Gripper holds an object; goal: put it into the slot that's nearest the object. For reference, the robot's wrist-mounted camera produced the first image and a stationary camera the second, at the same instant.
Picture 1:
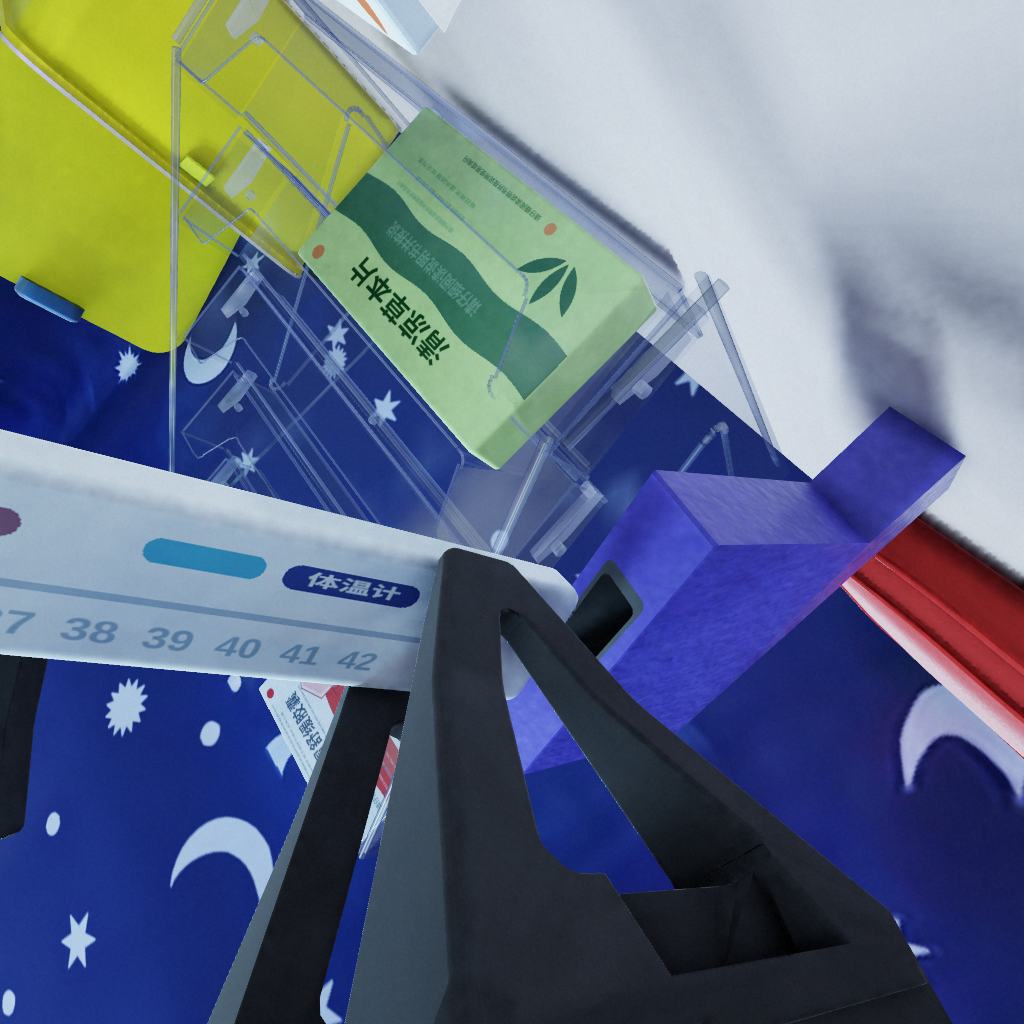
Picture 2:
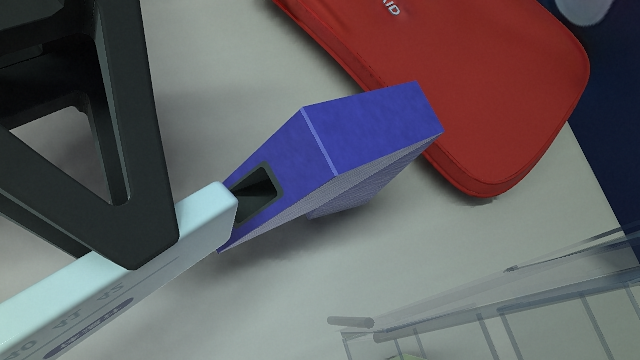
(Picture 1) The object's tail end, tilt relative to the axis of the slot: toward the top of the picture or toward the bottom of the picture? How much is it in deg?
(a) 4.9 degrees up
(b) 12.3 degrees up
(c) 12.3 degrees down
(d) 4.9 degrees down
b

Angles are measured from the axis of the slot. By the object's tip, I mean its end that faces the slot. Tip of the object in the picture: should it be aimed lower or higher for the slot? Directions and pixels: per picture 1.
higher

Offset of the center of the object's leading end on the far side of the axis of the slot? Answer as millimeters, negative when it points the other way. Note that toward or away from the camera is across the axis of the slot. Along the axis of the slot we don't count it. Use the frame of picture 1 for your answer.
2

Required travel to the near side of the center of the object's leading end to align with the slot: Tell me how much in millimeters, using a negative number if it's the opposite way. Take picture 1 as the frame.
2

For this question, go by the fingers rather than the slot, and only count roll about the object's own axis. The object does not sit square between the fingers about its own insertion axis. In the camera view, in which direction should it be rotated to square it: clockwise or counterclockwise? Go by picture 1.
Clockwise

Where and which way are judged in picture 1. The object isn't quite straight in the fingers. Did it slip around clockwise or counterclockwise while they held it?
It slipped around counterclockwise, 18.9 degrees.

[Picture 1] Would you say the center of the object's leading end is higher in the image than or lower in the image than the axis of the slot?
Higher

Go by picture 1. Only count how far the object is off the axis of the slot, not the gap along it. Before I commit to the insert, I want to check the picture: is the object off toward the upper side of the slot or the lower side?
It's off toward the upper side in the picture.

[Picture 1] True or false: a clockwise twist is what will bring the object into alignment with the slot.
True
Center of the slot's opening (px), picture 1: (584, 635)
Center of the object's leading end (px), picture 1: (542, 637)
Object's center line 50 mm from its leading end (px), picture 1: (319, 598)
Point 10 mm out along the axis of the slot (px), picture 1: (549, 640)
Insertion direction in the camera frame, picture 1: [0.80, 0.02, 0.60]
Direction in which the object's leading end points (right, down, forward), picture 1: [0.78, 0.23, 0.58]
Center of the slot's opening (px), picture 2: (248, 195)
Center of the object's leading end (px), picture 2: (226, 209)
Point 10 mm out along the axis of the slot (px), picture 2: (223, 205)
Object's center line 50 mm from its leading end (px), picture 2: (65, 310)
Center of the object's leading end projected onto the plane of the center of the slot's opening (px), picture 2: (252, 199)
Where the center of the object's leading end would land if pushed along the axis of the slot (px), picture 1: (578, 632)
